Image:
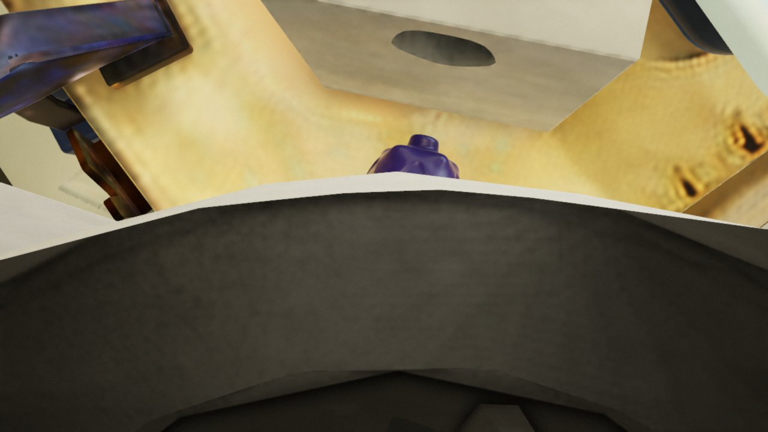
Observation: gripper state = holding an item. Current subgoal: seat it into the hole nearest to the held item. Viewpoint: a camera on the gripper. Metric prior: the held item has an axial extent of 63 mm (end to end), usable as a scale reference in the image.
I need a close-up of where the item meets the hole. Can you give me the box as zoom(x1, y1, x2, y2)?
zoom(350, 0, 570, 220)
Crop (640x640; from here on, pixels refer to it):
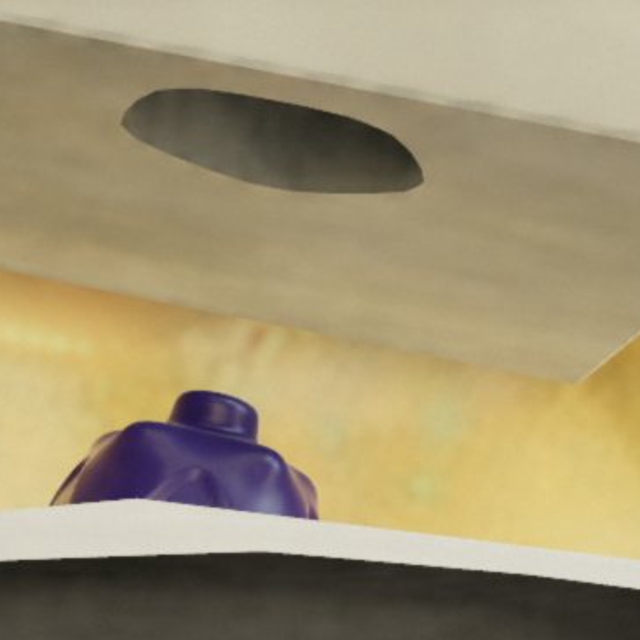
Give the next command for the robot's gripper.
Tilt the item's rear end 3° away from the camera, pivoting on its leading end. Move the item 1.9 mm away from the camera. Then guide it straight in.
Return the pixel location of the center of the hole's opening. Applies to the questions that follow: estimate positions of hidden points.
(271, 146)
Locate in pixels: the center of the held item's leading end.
(220, 395)
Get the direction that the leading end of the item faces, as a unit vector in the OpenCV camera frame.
[0.23, -0.97, 0.05]
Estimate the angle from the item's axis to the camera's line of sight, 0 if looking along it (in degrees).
79°
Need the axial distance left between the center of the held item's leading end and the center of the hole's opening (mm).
21.5 mm
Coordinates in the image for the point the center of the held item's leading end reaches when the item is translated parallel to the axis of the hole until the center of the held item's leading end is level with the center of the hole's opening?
(275, 140)
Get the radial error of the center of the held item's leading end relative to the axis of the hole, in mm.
1.9 mm
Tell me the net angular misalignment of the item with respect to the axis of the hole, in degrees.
3°
